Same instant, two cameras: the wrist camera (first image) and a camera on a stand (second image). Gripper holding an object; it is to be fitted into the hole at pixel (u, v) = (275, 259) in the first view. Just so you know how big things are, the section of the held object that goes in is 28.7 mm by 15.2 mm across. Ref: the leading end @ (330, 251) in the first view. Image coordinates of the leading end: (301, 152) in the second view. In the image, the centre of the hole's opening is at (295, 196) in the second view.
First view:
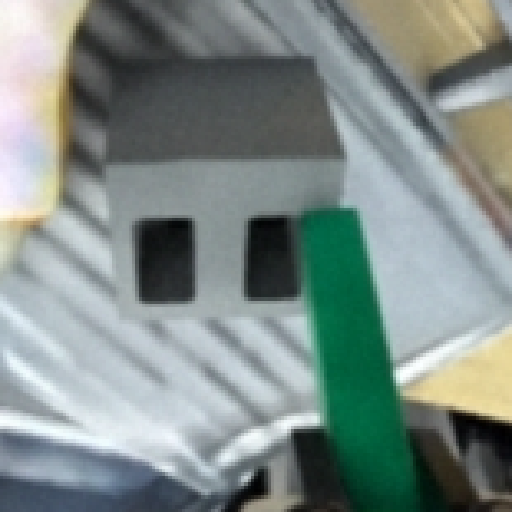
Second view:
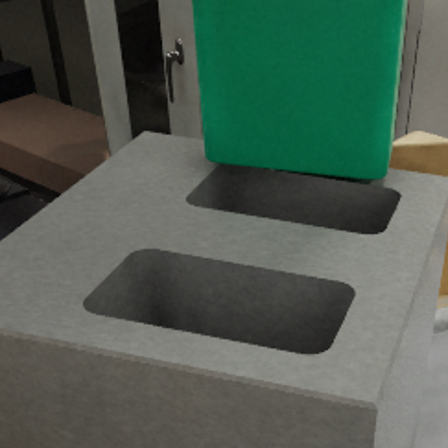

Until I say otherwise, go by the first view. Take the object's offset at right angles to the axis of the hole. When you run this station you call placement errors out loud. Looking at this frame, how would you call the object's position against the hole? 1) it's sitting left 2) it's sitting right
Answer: 2
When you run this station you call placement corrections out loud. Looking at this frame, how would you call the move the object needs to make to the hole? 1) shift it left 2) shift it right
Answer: 1
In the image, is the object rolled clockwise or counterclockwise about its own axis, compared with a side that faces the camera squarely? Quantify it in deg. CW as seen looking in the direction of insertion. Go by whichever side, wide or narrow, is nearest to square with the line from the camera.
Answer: Clockwise, 7.0°
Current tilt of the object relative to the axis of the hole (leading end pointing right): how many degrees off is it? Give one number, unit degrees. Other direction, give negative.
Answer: 2.1
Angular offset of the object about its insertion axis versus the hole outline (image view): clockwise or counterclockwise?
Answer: counterclockwise
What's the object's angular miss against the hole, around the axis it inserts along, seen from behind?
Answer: 6.8 degrees counterclockwise
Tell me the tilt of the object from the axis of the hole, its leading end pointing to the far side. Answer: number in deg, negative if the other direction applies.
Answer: 0.0
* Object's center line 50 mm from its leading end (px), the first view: (355, 397)
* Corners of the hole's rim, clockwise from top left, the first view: (247, 216), (309, 215), (300, 299), (243, 301)
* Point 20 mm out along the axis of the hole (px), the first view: (283, 312)
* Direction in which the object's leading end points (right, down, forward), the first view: [-0.02, -0.76, 0.65]
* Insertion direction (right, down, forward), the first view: [-0.06, -0.75, 0.66]
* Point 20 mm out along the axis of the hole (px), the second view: (296, 46)
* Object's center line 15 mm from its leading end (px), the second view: (302, 50)
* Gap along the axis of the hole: 1 mm
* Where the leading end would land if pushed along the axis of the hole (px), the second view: (301, 157)
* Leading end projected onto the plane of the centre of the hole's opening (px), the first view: (329, 249)
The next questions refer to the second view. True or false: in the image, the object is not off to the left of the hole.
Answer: True
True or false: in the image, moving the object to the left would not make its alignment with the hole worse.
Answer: True
